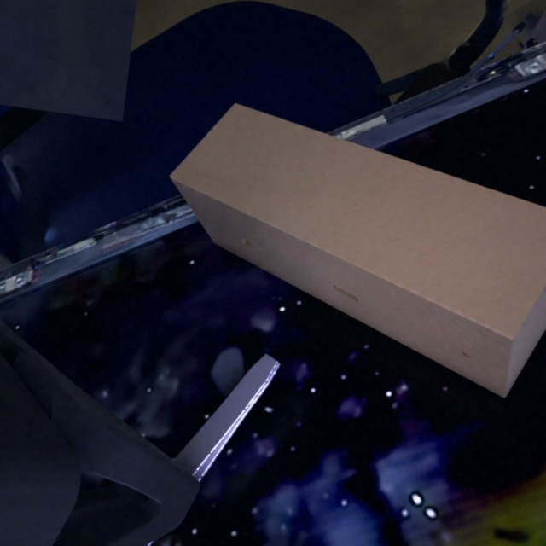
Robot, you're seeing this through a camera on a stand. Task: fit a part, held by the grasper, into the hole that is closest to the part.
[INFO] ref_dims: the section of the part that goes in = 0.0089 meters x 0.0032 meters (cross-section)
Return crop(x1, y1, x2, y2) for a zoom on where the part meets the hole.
crop(170, 220, 420, 470)
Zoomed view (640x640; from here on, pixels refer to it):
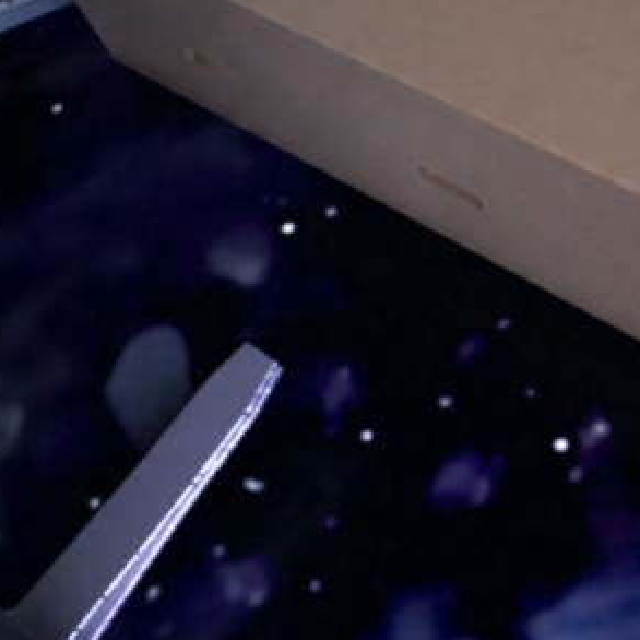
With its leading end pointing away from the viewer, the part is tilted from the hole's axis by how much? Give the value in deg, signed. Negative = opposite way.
-4
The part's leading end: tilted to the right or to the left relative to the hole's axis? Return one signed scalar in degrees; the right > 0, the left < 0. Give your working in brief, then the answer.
Leading end at (264, 355)
30 mm back along its center line: (110, 556)
If it were straight, that would be at (113, 560)
The difference has a component of 5.0 px to the left
At about 8.49 px/mm, that's 5.0 / 8.49 = 0.6 mm
Its rear end leans asin(0.6 / 30) = 1° that way, so its leading end points to the right
So: +1
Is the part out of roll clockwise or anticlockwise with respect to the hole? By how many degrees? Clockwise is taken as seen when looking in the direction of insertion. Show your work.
Across its leading end, its midline runs from (248, 344) to (281, 367)
Matched to the hole, that would run from (246, 342) to (282, 368)
So it's rolled about 10° anticlockwise
So: anticlockwise, 10°
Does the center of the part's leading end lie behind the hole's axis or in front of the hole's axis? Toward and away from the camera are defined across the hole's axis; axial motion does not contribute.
behind
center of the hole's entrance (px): (450, 187)
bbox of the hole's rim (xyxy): [416, 164, 484, 211]
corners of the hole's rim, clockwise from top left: (416, 164), (479, 196), (484, 211), (422, 179)
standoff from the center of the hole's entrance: 30.0 mm
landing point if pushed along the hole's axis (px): (402, 169)
